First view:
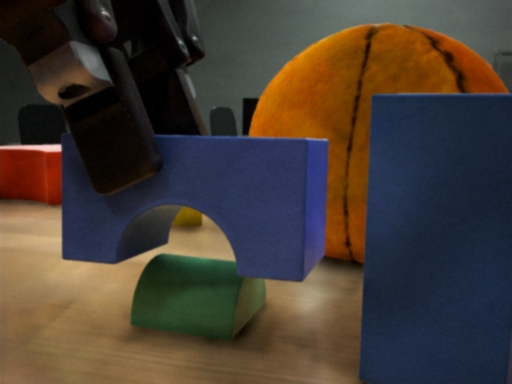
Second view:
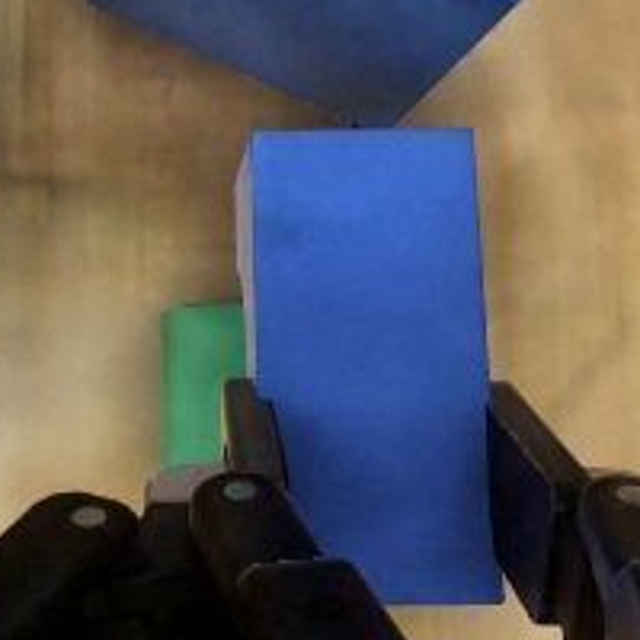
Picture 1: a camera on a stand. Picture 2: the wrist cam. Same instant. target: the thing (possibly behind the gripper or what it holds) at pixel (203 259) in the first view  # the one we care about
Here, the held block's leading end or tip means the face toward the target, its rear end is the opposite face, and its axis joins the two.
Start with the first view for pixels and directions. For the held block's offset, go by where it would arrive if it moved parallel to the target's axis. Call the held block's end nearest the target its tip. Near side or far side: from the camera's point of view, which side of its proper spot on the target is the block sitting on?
Near side
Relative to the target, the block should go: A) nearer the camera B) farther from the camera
B
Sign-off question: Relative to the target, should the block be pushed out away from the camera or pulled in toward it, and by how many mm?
Out away from the camera, 14.8 mm
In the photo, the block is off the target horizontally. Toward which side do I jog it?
The right side
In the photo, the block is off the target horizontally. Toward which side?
The left side
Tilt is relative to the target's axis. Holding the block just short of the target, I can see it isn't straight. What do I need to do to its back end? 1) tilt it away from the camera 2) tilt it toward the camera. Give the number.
2
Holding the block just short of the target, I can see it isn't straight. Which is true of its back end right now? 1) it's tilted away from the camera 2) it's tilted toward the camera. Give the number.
1
